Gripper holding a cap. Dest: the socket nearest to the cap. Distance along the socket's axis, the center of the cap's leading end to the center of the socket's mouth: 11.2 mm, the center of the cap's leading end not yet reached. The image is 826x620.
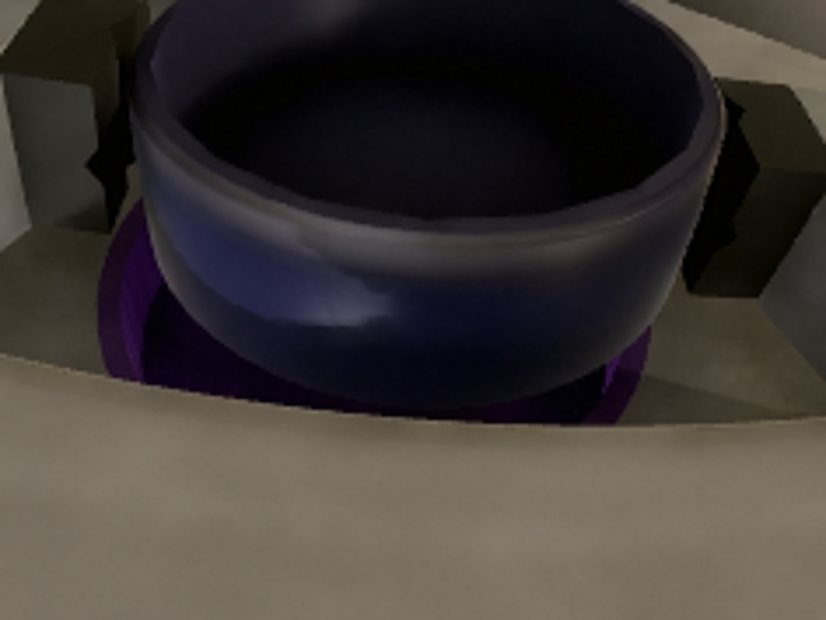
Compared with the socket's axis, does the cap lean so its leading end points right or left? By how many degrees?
1° left

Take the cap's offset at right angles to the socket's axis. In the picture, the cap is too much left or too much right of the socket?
Too much right

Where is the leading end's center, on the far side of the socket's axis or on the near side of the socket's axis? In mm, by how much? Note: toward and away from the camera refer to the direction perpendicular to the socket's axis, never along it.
0.7 mm to the near side

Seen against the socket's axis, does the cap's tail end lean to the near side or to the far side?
Far side
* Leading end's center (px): [416, 210]
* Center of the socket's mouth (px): [374, 271]
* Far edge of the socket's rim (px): [384, 115]
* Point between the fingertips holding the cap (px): [423, 84]
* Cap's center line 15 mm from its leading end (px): [427, 90]
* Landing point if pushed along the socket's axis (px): [412, 277]
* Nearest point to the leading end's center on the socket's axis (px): [375, 204]
